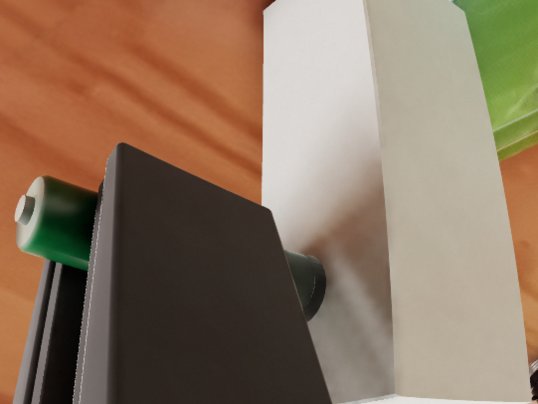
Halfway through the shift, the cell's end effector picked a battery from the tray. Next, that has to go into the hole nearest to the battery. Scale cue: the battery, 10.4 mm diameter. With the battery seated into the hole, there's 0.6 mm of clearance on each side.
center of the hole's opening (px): (299, 290)
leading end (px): (294, 286)
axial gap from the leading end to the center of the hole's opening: 0.6 mm
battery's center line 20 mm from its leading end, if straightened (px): (187, 256)
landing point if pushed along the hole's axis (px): (297, 287)
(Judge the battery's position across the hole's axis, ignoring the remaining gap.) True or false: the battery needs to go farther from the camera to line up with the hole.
False
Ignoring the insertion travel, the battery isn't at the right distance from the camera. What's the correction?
Bring it closer to the camera.
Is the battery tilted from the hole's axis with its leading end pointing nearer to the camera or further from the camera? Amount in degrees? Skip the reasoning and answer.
1.4 deg nearer
